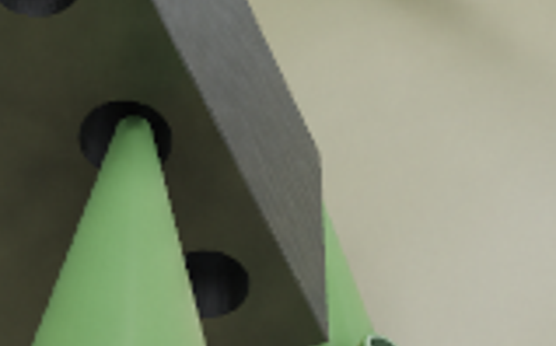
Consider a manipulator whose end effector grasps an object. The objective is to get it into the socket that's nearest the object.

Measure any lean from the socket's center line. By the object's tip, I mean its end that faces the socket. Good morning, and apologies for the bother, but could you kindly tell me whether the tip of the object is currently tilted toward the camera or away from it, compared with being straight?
Away

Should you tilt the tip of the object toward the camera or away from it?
toward

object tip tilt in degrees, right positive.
-2

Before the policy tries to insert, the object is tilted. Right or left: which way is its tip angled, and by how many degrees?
Left, 2 degrees

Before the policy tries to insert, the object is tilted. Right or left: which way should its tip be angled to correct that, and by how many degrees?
Right, 2 degrees

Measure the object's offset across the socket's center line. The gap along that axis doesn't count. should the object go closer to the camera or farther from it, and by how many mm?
farther from the camera, 3.2 mm

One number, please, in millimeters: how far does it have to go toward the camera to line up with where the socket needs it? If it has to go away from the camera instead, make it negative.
-3.2 mm

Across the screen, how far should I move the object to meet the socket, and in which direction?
0.7 mm to the left

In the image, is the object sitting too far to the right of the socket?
Yes

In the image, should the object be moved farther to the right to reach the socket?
No
